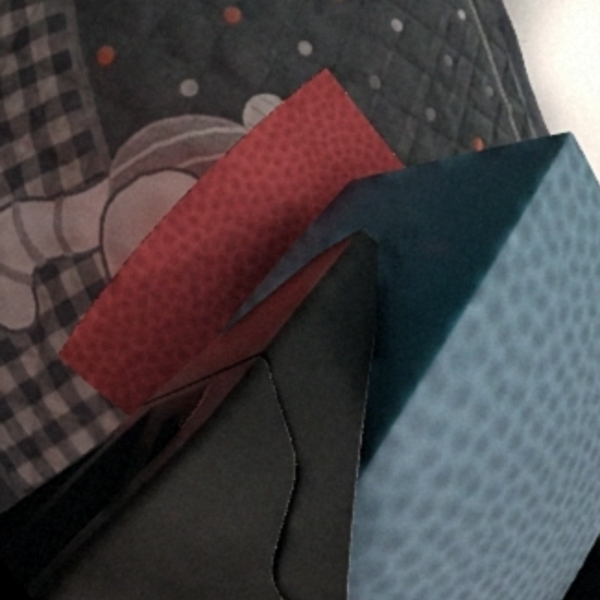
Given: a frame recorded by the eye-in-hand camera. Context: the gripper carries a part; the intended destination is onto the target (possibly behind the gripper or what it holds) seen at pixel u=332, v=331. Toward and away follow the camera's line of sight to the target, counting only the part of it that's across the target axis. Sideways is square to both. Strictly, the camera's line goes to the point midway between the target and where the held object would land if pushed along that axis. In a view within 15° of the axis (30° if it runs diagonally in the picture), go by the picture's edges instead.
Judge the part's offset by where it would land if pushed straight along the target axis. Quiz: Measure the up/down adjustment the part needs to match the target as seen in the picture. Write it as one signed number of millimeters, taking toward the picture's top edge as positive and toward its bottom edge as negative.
+2 mm
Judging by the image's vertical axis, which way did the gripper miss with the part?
Down
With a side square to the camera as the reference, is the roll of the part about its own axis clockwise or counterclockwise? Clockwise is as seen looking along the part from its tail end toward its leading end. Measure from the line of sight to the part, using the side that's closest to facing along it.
clockwise
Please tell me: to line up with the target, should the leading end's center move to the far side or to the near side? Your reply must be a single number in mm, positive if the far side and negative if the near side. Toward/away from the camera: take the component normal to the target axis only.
-4
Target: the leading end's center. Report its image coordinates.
(357, 350)
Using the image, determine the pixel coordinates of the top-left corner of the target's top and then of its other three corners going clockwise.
(327, 65), (511, 296), (366, 538), (54, 358)
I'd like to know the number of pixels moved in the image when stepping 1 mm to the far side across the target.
3.4
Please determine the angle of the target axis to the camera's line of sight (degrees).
27°
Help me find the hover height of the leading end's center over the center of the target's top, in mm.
9 mm
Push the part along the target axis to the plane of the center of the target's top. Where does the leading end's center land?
(341, 343)
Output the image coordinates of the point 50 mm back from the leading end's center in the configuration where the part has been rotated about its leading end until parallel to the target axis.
(517, 412)
